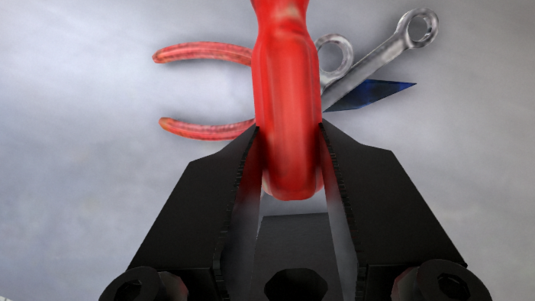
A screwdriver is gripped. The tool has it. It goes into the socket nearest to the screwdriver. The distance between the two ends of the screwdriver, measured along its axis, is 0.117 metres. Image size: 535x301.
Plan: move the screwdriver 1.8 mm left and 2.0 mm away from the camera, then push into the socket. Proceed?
Yes. It's already straight, so go ahead.
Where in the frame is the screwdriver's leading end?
(293, 195)
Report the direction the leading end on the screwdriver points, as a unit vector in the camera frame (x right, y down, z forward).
[0.07, 0.99, 0.10]
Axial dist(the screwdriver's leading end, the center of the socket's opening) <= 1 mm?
No
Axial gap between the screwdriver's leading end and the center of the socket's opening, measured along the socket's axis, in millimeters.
33.4 mm
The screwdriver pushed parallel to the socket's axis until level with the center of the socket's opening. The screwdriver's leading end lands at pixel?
(301, 290)
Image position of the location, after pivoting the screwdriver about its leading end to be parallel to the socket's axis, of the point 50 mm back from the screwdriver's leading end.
(281, 39)
